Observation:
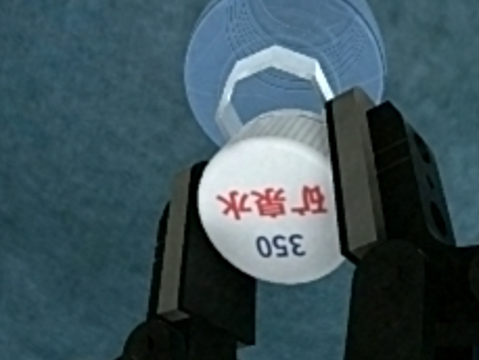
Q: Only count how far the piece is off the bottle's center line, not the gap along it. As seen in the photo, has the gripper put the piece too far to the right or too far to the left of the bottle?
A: It has put it too far to the right.
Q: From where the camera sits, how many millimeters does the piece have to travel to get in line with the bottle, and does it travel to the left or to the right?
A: 7.6 mm, to the left
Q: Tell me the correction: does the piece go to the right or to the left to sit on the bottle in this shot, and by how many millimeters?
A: To the left, 7.6 millimeters
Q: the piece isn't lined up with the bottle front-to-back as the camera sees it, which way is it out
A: back, away from the camera
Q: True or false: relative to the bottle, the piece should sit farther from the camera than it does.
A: False
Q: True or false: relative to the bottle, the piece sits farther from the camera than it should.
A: True
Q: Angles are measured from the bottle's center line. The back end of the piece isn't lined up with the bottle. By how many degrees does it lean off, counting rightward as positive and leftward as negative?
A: -13°
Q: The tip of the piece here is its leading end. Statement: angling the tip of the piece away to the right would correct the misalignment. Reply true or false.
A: false
